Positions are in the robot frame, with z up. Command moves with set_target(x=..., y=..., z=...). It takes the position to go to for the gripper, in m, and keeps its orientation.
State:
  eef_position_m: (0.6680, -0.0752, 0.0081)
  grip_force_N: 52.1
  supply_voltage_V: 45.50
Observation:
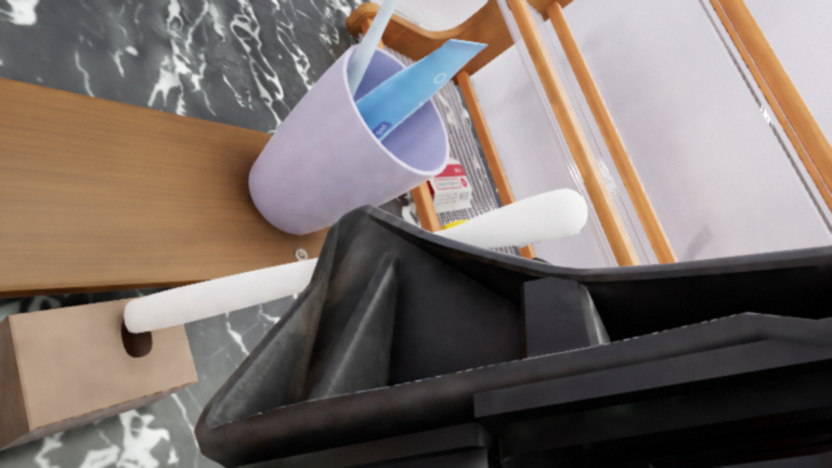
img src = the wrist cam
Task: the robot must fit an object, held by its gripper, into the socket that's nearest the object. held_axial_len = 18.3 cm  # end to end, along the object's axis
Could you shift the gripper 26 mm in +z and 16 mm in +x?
set_target(x=0.6840, y=-0.0752, z=0.0341)

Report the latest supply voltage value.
45.50 V

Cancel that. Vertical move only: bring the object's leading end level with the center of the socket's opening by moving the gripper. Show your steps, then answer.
Now at (0.6680, -0.0752, 0.0081)
Move by (0.0000, 0.0000, -0.0016)
x: 0.6680 + 0.0000 = 0.6680
y: -0.0752 + 0.0000 = -0.0752
z: 0.0081 - 0.0016 = 0.0065
So: set_target(x=0.6680, y=-0.0752, z=0.0065)
